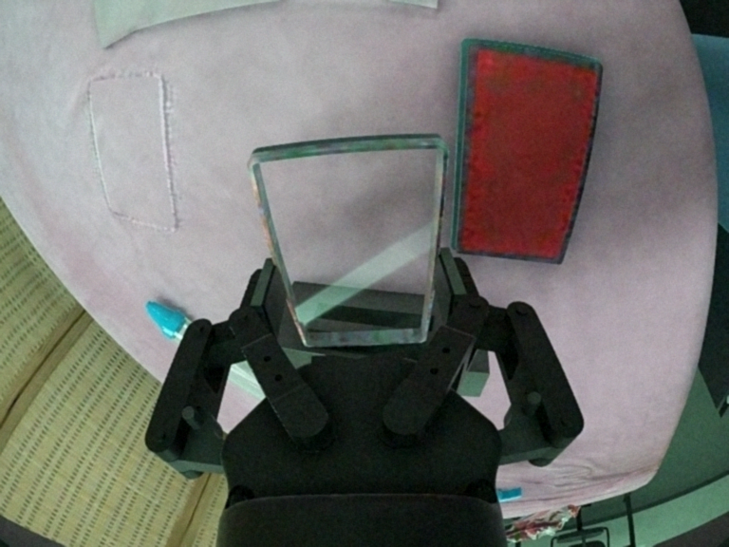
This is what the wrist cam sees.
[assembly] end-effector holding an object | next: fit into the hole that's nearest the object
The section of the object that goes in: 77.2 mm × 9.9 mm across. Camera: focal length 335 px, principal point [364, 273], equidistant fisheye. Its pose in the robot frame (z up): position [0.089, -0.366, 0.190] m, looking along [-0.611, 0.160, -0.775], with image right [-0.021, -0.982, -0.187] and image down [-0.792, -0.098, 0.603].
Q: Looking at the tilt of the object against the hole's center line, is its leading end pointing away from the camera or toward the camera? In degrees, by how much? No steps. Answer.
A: Away, 7°
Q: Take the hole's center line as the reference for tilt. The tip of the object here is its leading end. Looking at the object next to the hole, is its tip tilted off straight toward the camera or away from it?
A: Its tip is tilted off away from the camera.
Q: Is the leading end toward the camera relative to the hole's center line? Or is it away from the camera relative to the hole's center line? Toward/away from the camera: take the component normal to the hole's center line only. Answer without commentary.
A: Away
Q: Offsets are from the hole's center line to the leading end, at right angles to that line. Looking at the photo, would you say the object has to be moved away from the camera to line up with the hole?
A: No
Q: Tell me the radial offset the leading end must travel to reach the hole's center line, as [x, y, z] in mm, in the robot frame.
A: [0.0, -2.0, 3.0]
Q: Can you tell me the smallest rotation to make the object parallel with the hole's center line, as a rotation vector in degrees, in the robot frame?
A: [0, 7, 1]
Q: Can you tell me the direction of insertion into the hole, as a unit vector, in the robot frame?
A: [-1.00, 0.00, 0.00]
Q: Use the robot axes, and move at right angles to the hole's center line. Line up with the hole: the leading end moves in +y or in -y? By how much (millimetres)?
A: -y, 2.0 mm
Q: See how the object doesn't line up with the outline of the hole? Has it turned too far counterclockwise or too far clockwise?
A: counterclockwise
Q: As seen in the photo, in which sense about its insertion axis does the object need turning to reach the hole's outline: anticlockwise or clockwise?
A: clockwise
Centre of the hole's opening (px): [367, 345]
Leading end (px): [364, 339]
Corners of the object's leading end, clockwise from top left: [305, 334], [422, 330], [425, 342], [304, 347]
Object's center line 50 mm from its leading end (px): [362, 285]
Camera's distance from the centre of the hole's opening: 21.1 cm
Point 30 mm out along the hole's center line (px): [366, 311]
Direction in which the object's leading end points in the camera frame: [0.02, 0.71, 0.71]
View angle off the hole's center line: 40°
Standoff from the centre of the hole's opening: 2.1 mm
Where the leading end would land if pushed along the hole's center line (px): [364, 341]
